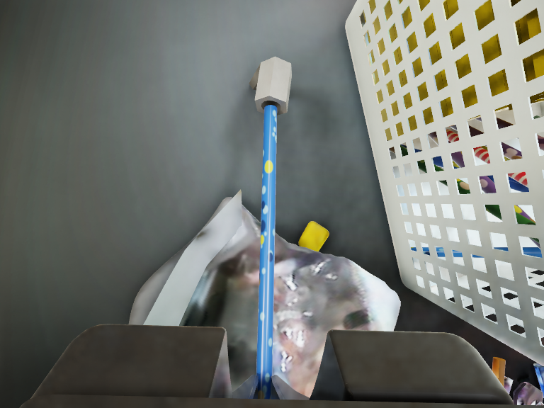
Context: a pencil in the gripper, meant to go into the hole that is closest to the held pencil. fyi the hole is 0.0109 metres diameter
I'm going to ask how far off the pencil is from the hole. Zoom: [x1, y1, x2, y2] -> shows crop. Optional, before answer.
[220, 60, 320, 160]
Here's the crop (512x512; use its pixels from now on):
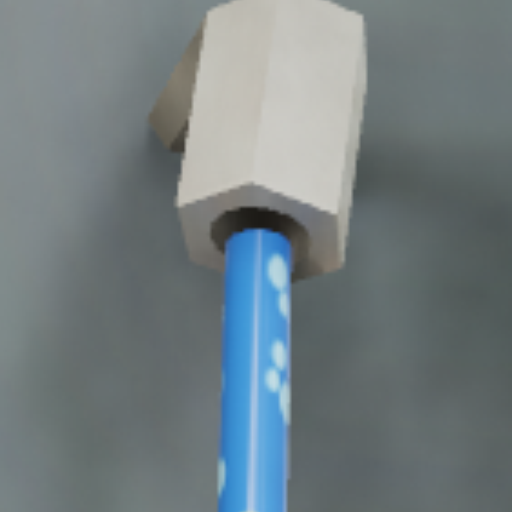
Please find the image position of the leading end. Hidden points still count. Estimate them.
[258, 246]
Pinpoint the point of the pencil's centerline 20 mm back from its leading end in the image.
[254, 418]
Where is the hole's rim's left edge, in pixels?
[209, 230]
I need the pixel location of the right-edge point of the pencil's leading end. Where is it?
[291, 248]
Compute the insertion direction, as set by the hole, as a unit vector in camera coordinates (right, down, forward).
[0.12, -0.94, 0.31]
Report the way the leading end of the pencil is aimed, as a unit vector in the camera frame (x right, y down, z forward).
[0.02, -0.96, 0.29]
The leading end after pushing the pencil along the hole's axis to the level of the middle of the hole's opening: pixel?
[259, 242]
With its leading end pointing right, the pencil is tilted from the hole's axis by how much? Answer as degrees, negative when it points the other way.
-6
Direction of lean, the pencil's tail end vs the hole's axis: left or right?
Right
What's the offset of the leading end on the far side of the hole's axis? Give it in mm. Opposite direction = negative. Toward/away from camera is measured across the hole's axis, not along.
0.7
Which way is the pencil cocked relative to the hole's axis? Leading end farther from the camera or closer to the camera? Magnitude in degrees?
Closer, 1 degree
